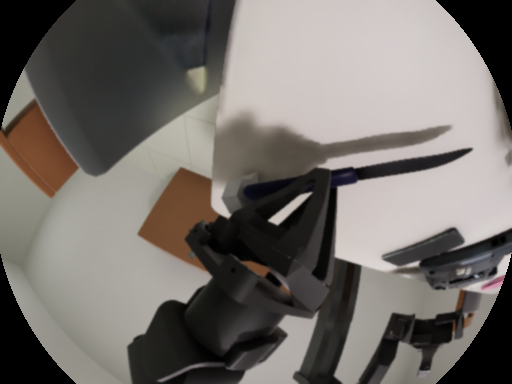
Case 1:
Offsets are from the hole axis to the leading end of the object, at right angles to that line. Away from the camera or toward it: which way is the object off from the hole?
toward

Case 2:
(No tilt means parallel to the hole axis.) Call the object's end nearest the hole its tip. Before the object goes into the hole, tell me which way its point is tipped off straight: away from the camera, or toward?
Toward

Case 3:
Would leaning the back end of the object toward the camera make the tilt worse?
No
